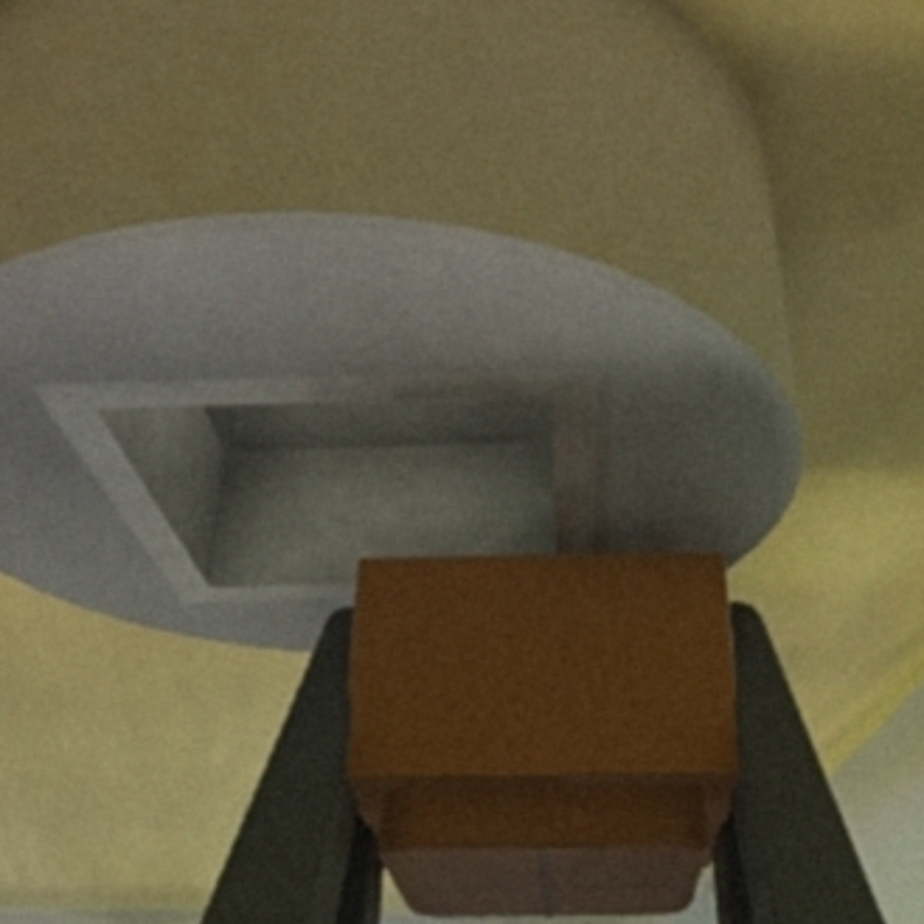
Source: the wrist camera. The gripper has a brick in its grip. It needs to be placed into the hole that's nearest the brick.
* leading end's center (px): (546, 628)
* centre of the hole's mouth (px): (357, 504)
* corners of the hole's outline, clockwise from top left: (95, 408), (550, 395), (557, 577), (209, 587)
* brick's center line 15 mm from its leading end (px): (546, 781)
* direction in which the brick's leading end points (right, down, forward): [-0.01, -0.86, 0.52]
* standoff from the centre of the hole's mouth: 2.7 mm
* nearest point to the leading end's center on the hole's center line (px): (355, 534)
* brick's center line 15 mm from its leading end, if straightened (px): (549, 783)
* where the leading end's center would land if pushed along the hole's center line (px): (545, 602)
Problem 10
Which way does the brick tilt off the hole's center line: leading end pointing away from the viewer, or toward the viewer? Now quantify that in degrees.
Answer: 1.9° away
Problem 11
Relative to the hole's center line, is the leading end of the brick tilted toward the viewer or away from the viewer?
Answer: away
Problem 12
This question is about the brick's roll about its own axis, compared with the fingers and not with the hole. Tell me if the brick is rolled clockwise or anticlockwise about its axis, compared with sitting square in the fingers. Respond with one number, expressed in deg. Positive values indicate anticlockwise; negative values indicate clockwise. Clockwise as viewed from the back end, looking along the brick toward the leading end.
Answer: 0.5
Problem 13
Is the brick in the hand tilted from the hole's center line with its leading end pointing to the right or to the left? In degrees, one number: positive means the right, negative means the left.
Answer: 1.3
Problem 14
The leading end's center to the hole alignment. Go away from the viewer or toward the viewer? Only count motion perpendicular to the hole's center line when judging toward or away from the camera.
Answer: toward
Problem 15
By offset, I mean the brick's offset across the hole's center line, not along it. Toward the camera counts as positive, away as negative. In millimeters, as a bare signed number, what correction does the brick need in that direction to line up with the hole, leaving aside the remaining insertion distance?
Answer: 20.9
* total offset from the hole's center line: 26.9 mm
